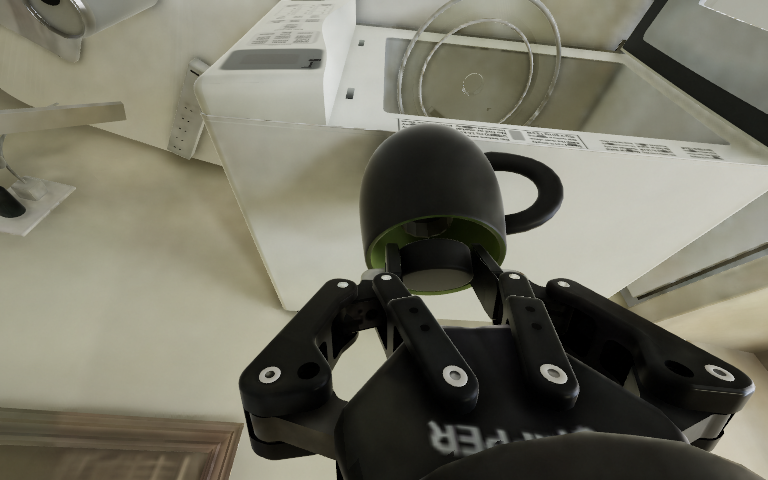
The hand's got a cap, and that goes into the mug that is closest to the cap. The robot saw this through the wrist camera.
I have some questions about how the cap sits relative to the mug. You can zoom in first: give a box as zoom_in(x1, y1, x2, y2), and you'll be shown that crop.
zoom_in(270, 120, 520, 370)
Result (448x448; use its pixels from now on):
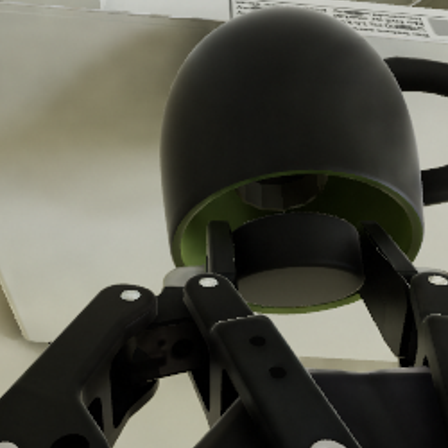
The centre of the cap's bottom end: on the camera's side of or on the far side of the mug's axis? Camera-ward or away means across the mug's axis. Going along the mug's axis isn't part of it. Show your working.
Leading end at [290, 239], mug at [293, 254]
Gap along the axis ≈ 5.7 mm
Pushed straight in, it lands at [289, 225]
Its miss has a component of 29.0 px towards the camera
Scale that way ≈ 1.69 px/mm
Offset = 29.0 / 1.69 = 17.2 mm
Answer: camera's side
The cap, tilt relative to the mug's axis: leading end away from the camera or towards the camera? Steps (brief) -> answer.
Leading end at [290, 239]
10 mm back along its center line: [293, 267]
If it were straight, that would be at [293, 264]
The difference has a component of 3.8 px away from the camera
At about 1.73 px/mm, that's 3.8 / 1.73 = 2.2 mm
Its back end leans asin(2.2 / 10) = 13° that way, so its leading end points towards the camera
Answer: towards
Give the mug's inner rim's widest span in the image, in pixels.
235 px
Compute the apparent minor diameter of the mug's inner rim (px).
133 px
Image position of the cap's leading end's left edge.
[226, 244]
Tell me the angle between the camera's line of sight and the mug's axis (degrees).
56 deg
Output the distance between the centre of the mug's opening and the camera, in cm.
18.8 cm
